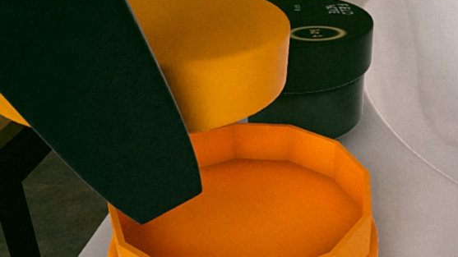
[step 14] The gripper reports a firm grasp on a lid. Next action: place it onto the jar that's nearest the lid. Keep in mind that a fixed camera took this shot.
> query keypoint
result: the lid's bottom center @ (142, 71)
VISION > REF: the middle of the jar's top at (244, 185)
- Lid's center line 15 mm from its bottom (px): (141, 15)
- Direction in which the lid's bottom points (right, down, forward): [-0.10, 0.92, 0.38]
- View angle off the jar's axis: 55°
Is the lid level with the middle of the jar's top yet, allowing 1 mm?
No
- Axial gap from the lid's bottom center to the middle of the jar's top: 26.3 mm
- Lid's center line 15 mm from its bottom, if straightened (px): (135, 15)
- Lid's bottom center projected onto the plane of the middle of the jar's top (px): (154, 157)
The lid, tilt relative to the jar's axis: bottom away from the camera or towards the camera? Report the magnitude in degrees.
Towards, 1°
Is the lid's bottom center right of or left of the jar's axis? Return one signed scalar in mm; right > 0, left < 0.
-22.7
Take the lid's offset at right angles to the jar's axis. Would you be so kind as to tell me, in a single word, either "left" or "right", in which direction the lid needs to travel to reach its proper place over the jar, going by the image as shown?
right
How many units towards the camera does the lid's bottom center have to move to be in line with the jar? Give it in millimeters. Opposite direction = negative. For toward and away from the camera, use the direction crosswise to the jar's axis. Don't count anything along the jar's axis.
18.5
